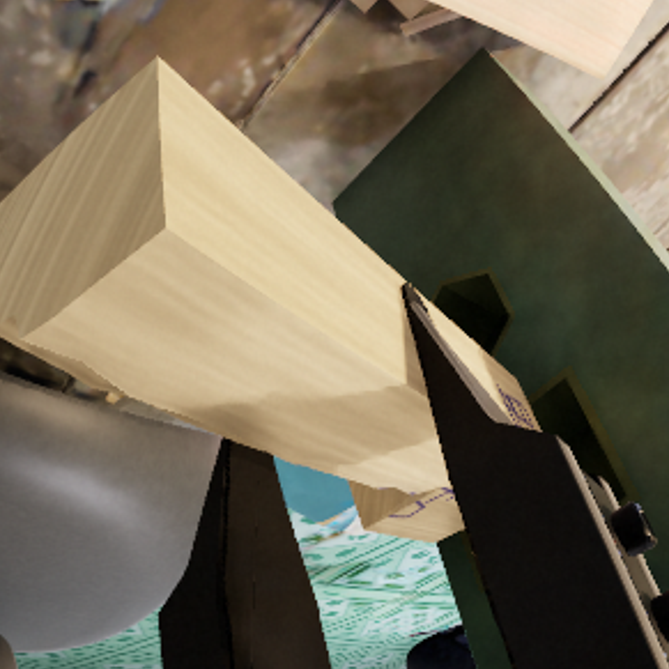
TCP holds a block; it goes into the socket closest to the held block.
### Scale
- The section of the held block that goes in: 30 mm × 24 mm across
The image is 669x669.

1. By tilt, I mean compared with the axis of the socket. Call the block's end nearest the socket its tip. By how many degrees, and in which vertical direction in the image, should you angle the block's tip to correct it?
4° up
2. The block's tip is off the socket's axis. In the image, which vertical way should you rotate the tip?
Up
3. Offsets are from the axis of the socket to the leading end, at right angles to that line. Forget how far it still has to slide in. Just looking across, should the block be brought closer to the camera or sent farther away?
closer
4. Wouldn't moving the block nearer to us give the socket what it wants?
Yes
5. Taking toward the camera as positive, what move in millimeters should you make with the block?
9 mm
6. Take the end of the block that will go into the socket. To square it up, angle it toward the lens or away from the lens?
Toward the lens
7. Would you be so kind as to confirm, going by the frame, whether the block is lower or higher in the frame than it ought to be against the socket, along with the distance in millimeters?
Higher, 2 mm
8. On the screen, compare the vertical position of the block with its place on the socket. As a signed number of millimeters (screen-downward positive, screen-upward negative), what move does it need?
+2 mm
